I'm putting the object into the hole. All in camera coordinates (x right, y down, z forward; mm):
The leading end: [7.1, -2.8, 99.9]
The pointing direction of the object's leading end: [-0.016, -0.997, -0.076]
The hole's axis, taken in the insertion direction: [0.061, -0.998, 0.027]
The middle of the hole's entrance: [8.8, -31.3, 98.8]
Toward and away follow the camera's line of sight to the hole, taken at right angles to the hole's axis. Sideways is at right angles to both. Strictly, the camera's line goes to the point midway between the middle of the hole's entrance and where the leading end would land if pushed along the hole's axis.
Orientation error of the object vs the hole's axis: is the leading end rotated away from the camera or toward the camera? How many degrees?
6 degrees toward

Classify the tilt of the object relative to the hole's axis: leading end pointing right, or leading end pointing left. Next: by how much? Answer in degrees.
4 degrees left

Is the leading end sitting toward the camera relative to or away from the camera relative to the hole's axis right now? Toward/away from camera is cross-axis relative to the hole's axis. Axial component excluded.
away
